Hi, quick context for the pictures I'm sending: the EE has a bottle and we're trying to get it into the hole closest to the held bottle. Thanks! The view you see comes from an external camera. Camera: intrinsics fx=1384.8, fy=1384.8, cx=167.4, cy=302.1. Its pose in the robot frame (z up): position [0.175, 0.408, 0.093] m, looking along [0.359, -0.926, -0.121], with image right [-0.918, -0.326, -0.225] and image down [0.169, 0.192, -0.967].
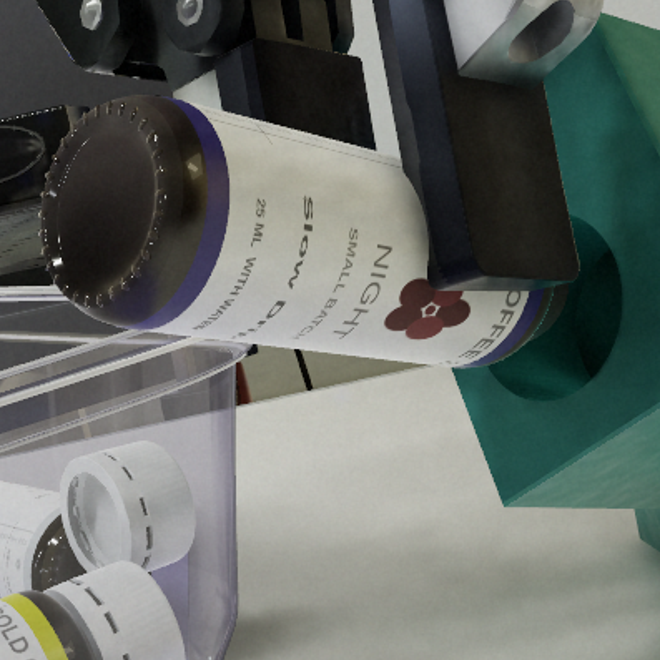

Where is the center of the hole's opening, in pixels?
(544, 306)

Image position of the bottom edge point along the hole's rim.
(530, 400)

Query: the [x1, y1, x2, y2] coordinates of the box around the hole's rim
[474, 212, 622, 401]

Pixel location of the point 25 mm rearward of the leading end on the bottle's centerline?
(393, 259)

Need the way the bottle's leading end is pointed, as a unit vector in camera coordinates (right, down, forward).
[0.76, 0.10, 0.64]

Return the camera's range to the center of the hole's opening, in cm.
19.3 cm

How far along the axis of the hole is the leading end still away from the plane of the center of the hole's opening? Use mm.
5 mm

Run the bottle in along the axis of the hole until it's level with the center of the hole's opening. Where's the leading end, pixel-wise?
(544, 287)

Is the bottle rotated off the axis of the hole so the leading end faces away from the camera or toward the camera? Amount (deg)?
6.5° away

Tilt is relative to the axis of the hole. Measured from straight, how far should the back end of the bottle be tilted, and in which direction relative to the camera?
6.5°, away from the camera

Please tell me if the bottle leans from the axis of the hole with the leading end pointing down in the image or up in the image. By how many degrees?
1.6° down

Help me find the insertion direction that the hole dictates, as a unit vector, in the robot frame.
[-0.55, -0.76, -0.34]

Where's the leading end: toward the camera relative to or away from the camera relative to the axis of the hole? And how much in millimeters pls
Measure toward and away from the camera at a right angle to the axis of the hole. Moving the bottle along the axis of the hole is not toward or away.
0 mm

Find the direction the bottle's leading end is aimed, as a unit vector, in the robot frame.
[-0.45, -0.82, -0.35]

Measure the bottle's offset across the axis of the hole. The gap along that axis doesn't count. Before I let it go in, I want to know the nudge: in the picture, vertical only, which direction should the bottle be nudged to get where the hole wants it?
Down

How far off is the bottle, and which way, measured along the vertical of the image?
3 mm toward the top
